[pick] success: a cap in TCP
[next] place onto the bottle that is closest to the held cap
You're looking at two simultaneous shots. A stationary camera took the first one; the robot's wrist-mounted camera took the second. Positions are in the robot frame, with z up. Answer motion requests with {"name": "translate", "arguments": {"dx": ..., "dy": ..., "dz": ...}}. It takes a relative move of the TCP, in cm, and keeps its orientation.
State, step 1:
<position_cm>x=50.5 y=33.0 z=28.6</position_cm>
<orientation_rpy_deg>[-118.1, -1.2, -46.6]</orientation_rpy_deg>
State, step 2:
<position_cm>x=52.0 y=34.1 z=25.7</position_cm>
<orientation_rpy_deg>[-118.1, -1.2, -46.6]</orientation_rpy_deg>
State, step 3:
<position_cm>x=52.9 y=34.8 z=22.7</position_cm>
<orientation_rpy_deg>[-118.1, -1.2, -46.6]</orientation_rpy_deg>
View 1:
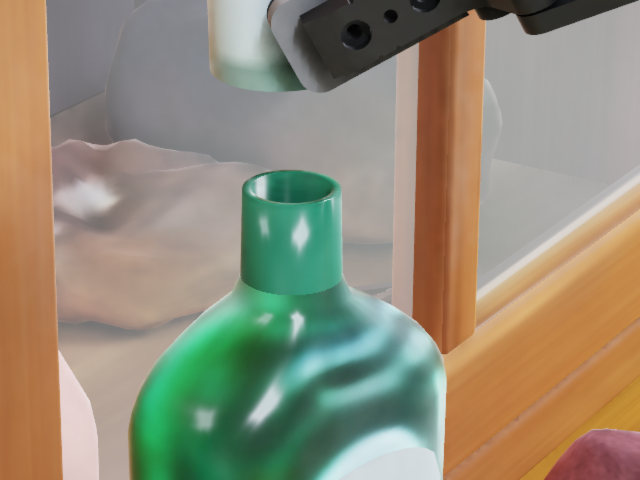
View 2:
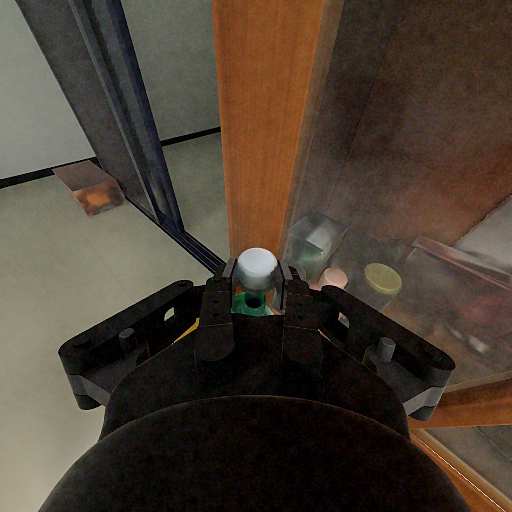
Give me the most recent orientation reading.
[-118.1, -1.2, -46.6]
